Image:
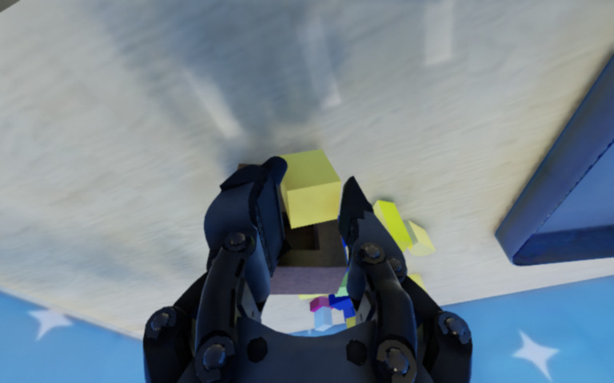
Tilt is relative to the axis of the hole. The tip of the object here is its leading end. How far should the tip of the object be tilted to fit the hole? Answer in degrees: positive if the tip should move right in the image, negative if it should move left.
-7°

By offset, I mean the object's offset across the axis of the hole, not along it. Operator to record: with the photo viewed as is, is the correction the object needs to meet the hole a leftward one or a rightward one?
Leftward

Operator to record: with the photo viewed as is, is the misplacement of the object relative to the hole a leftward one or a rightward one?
Rightward

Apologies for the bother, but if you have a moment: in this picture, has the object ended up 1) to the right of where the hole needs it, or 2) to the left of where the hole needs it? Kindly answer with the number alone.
1

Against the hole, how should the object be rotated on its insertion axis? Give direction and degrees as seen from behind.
Clockwise 12°

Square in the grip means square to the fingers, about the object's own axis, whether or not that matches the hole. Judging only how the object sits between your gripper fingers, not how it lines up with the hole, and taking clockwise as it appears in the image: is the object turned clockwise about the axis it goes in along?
No
